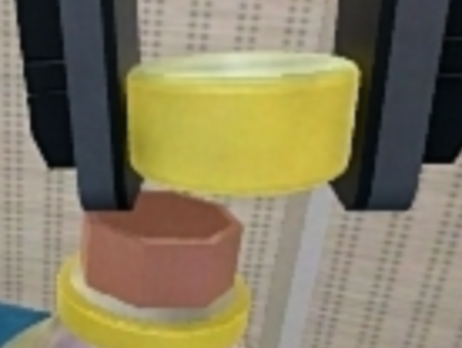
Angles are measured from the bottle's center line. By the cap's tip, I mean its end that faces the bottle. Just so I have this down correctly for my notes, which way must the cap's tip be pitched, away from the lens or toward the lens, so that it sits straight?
Toward
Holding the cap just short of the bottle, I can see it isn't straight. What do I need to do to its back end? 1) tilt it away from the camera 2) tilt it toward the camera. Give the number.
1
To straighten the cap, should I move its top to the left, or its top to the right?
Top to the right
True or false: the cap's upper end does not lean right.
true
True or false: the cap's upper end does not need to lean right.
false
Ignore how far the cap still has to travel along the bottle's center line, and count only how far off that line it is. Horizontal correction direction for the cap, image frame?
left
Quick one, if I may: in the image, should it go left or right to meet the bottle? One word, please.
left
